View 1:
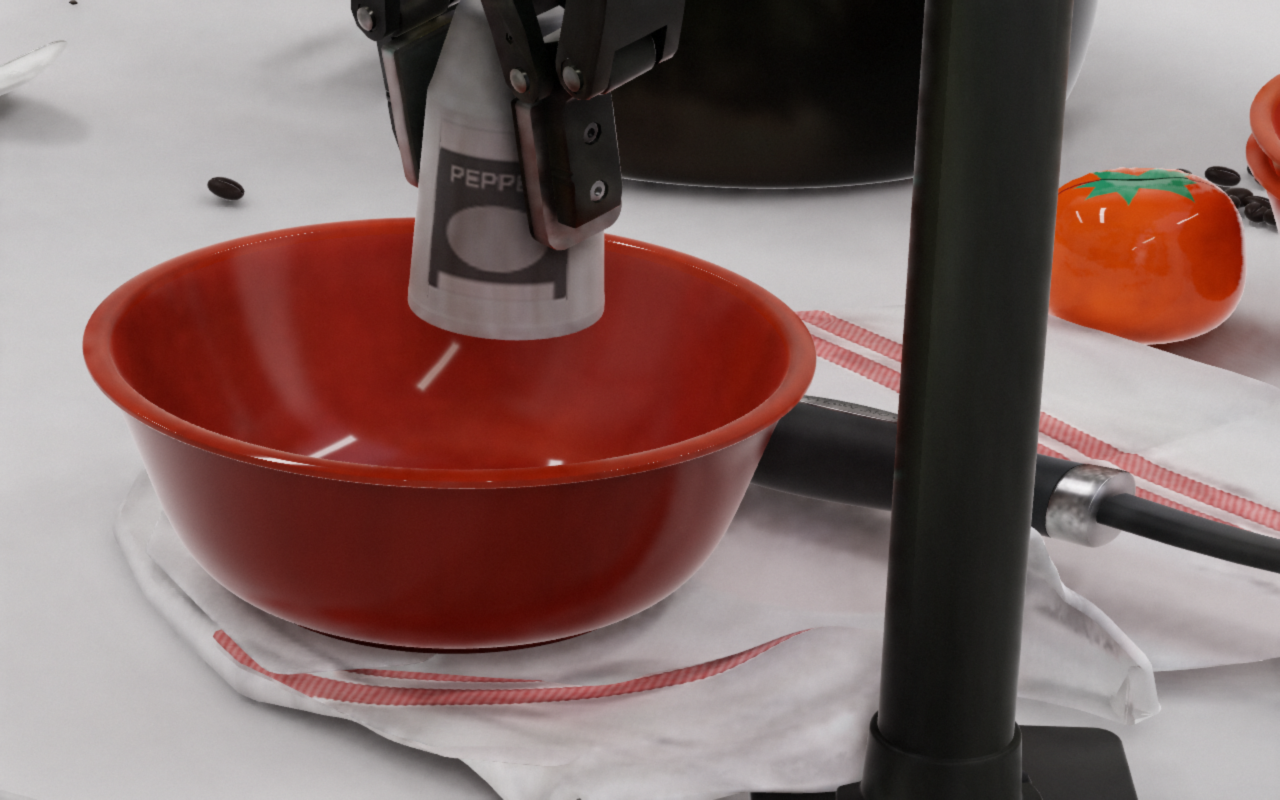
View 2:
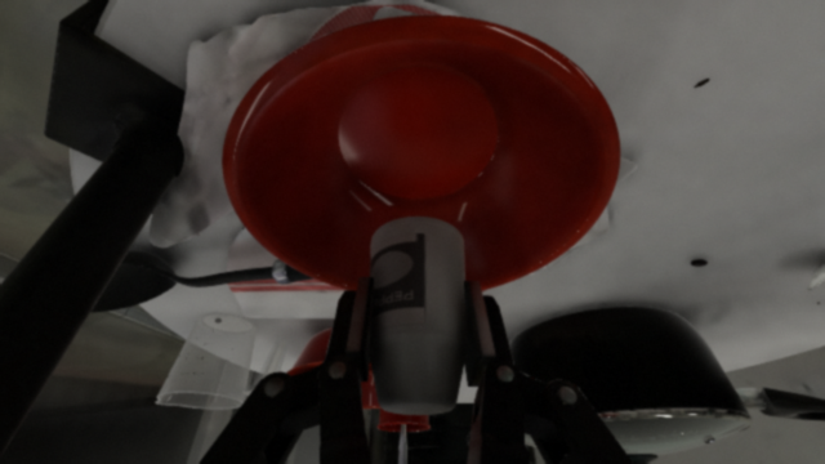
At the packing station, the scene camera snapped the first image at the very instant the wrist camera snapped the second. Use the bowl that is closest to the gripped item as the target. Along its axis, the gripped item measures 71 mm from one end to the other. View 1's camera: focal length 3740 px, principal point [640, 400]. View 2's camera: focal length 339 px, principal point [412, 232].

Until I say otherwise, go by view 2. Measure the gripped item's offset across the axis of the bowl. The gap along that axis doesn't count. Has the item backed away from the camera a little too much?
Yes
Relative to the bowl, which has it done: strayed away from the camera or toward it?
away
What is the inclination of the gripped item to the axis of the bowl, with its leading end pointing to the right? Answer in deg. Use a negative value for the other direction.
1
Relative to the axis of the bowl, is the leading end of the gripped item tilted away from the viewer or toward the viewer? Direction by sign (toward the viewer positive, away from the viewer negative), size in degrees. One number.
1
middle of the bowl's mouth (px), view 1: [451, 335]
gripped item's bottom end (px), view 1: [506, 305]
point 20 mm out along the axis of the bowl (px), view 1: [453, 251]
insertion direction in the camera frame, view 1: [-0.04, 0.93, 0.38]
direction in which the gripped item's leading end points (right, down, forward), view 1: [-0.06, 0.92, 0.38]
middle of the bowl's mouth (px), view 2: [420, 218]
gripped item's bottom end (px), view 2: [417, 245]
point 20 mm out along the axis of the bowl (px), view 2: [421, 255]
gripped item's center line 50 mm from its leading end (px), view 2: [417, 350]
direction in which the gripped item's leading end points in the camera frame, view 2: [0.01, -0.80, 0.60]
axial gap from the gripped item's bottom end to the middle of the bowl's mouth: 3.9 mm
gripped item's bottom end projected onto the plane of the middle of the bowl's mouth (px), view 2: [417, 238]
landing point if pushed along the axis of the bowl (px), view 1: [505, 321]
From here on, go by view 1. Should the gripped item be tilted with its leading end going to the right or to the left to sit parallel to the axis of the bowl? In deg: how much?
right, 1°
